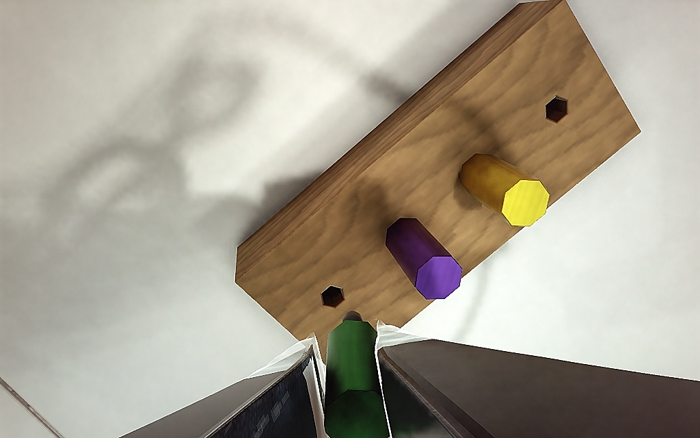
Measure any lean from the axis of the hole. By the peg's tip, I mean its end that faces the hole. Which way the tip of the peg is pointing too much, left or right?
It points too much to the right.
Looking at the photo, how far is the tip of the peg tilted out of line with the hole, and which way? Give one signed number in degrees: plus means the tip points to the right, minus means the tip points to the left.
6.4°
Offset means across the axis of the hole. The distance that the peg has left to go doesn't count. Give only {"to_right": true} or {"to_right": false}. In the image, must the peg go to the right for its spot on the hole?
{"to_right": false}
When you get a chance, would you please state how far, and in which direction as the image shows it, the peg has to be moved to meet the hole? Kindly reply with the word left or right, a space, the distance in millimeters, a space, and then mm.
left 3.3 mm
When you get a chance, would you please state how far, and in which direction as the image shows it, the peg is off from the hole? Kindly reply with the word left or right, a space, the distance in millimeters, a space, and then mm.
right 3.3 mm
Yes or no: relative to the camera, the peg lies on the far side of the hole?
No
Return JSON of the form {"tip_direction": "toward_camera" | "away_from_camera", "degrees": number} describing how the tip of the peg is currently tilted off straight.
{"tip_direction": "away_from_camera", "degrees": 8.2}
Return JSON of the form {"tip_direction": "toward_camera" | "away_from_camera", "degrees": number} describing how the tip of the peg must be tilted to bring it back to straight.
{"tip_direction": "toward_camera", "degrees": 8.2}
